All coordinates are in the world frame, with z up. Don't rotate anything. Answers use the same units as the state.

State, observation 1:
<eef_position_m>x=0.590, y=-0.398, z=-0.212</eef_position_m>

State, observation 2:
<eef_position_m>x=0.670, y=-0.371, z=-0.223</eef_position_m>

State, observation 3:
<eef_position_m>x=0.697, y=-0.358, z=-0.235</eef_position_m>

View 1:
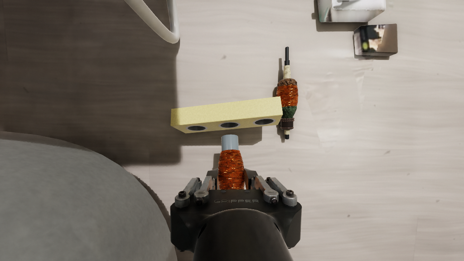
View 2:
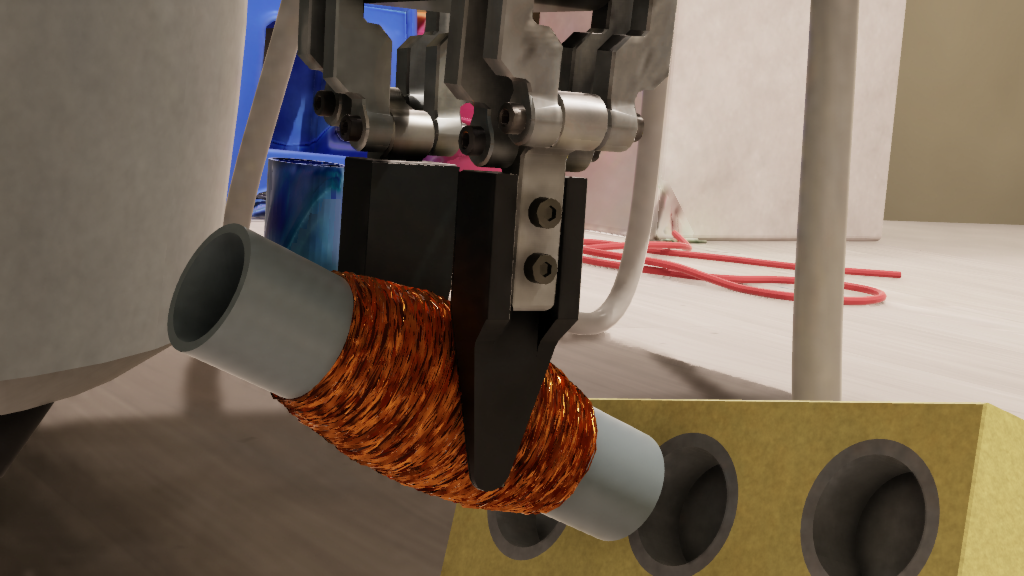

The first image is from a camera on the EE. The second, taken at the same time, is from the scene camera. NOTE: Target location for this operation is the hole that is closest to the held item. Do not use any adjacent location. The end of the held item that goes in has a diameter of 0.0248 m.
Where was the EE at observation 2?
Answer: x=0.670, y=-0.371, z=-0.223
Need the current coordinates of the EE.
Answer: x=0.697, y=-0.358, z=-0.235
